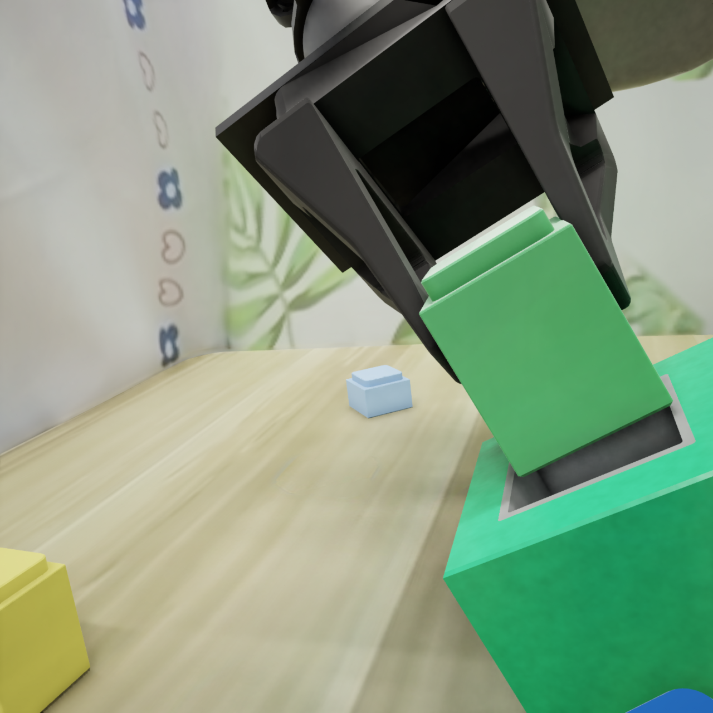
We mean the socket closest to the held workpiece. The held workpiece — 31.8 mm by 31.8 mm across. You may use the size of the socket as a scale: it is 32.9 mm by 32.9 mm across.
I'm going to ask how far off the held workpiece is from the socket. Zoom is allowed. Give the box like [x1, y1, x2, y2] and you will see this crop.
[283, 160, 713, 590]
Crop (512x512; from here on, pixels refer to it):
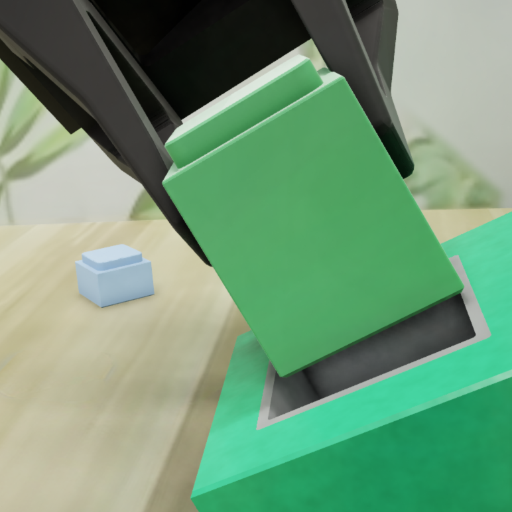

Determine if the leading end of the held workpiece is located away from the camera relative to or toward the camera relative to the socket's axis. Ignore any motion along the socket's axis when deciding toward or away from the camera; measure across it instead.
Away

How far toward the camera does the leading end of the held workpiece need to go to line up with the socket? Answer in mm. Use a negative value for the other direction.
9.8

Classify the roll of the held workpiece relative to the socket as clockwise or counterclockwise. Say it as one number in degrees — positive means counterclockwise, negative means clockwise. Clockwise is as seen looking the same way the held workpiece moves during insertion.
7

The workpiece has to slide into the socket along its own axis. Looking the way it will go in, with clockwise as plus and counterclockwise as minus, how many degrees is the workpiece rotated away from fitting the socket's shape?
-7°

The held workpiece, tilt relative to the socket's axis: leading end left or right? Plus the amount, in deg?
1° right

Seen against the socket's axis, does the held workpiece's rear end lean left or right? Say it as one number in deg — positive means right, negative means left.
-1

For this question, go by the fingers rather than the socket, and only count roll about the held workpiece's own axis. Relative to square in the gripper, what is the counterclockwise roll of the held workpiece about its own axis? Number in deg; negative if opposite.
0
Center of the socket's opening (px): (363, 336)
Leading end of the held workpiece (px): (359, 306)
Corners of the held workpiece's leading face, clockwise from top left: (276, 317), (425, 240), (468, 291), (282, 381)
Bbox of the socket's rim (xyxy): [267, 262, 476, 420]
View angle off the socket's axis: 69°
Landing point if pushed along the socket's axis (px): (363, 313)
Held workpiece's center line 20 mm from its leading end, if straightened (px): (303, 209)
